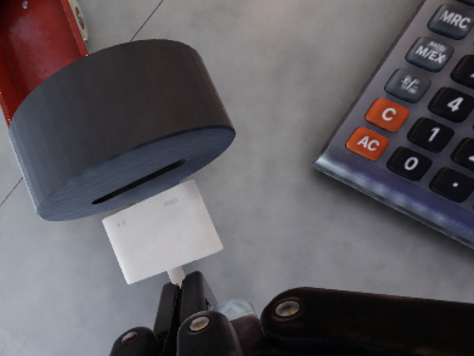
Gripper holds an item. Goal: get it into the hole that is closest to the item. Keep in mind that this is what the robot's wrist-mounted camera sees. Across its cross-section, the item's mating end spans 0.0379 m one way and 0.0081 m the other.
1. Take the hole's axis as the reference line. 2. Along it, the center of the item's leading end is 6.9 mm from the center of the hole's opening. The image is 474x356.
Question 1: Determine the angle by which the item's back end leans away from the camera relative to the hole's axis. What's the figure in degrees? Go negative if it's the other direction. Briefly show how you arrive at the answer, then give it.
If it were straight, the item would be seen about 81° from end-on
It's seen about 83° from end-on
Its back end leans 83 - 81 = 2° farther from the camera, so its leading end points closer to the camera
Final answer: 2

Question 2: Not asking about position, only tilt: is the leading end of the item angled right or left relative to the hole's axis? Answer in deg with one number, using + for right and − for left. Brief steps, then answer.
Leading end at (146, 200)
20 mm back along its center line: (166, 251)
If it were straight, that would be at (166, 251)
The difference has a component of 0.0 px left
At about 2.76 px/mm, that's 0.0 / 2.76 = 0.0 mm
Its back end leans asin(0.0 / 20) = 0° that way
Final answer: 0

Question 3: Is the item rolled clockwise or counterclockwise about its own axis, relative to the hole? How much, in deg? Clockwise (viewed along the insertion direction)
4° counterclockwise

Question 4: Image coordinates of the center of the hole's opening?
(138, 182)

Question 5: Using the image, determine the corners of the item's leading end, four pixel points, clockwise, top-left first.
(99, 220), (191, 178), (194, 180), (108, 219)

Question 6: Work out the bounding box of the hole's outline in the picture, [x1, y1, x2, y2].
[92, 159, 187, 204]

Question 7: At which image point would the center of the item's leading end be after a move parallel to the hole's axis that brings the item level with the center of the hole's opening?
(138, 184)
